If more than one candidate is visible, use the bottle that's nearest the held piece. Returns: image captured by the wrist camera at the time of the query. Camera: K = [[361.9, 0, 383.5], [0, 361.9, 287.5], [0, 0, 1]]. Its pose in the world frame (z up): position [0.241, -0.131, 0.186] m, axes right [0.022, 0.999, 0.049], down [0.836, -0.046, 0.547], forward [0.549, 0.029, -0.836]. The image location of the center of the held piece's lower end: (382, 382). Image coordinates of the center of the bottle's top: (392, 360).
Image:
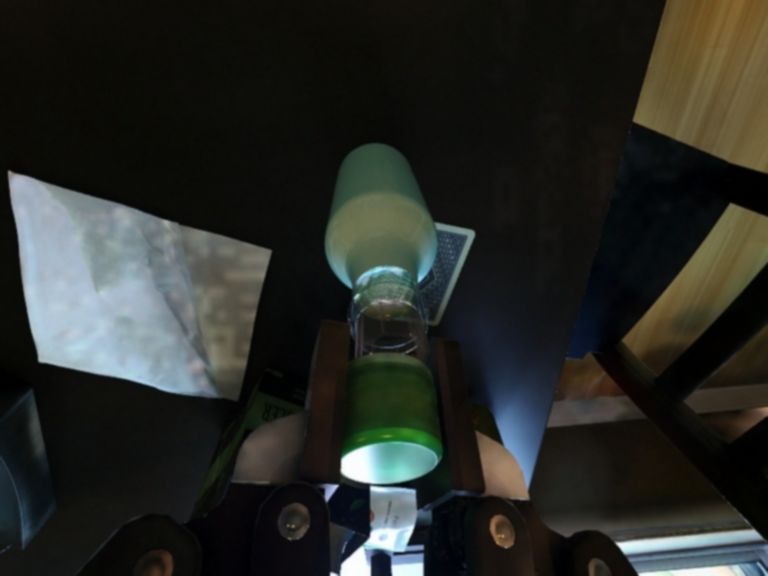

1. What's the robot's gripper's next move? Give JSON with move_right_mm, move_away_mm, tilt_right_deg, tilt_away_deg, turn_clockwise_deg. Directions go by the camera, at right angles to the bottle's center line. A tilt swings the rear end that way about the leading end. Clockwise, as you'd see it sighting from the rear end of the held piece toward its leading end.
{"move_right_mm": 2.9, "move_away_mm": -2.2, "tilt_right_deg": 0, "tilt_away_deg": -9, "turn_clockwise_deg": 0}

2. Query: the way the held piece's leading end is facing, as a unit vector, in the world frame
[-0.15, 0.00, -0.99]

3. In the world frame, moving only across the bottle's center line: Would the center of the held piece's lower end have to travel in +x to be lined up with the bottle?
No

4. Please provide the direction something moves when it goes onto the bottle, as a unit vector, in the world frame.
[0.00, 0.00, -1.00]
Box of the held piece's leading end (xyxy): [333, 351, 432, 408]
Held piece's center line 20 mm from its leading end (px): (387, 461)
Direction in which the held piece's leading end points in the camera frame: [-0.05, -0.66, 0.74]
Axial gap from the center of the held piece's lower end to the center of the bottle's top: 5.5 mm
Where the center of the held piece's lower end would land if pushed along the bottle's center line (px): (382, 366)
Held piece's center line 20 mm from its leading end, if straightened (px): (387, 454)
